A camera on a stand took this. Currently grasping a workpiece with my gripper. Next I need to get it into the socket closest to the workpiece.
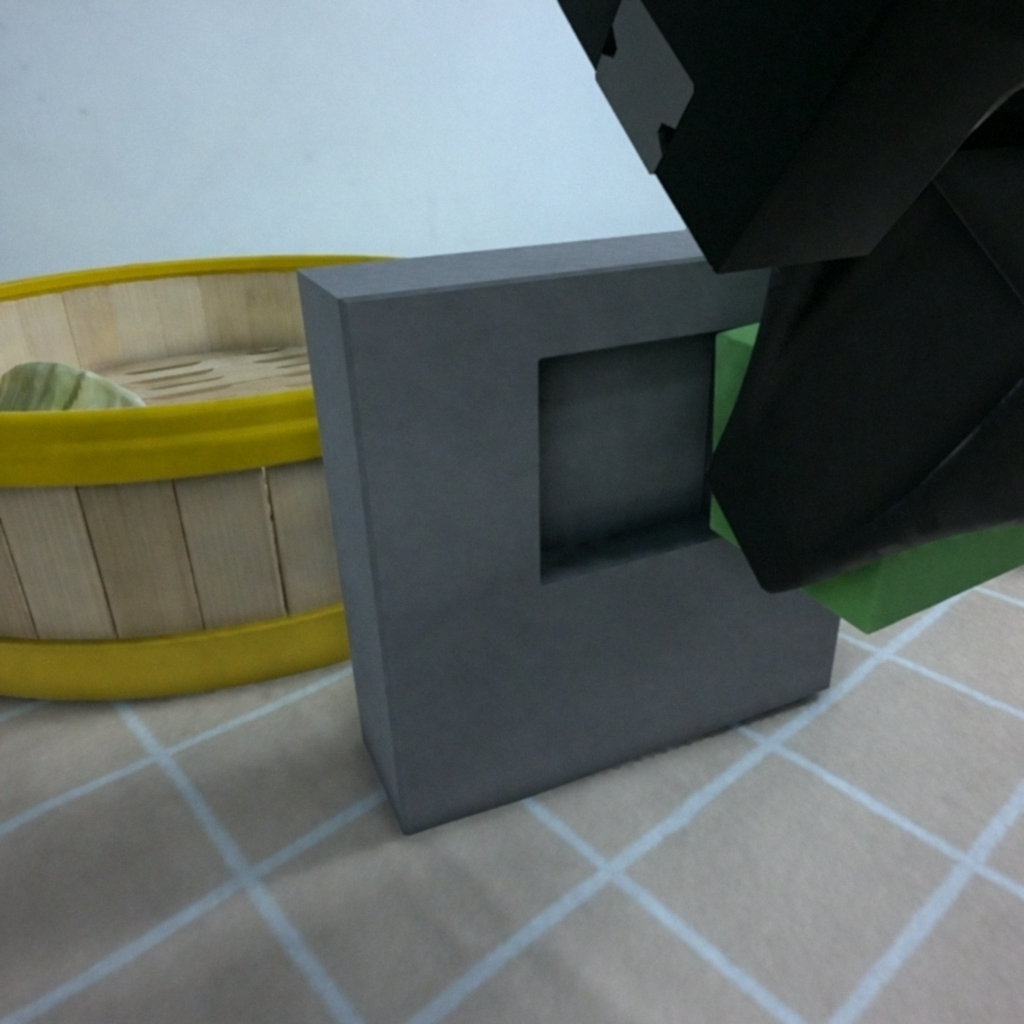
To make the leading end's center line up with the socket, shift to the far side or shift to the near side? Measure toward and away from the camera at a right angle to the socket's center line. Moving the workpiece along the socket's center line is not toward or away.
near side

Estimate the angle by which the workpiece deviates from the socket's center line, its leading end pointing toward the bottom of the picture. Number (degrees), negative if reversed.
-1

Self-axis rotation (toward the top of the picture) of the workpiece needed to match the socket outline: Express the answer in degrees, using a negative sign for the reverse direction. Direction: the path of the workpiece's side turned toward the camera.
5

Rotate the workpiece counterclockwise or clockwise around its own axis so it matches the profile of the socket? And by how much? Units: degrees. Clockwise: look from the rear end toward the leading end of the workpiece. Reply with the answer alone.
clockwise, 5°

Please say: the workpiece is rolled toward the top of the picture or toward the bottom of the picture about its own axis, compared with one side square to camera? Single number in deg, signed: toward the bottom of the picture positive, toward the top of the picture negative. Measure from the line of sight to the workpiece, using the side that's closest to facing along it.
32

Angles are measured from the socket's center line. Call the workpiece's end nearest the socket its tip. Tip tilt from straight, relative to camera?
2° toward the camera.

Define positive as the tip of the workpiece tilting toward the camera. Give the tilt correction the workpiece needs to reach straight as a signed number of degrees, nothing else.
-2

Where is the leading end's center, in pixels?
(796, 409)

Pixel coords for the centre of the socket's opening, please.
(646, 456)

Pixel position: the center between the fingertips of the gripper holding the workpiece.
(845, 496)

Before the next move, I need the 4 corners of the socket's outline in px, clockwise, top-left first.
(535, 358), (753, 324), (734, 534), (540, 586)

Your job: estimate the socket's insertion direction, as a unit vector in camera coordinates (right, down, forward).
[-0.41, -0.38, 0.83]

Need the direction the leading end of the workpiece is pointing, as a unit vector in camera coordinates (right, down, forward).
[-0.43, -0.41, 0.80]

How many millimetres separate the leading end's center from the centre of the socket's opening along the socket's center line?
8 mm

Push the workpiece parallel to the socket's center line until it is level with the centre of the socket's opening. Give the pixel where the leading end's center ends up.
(763, 396)
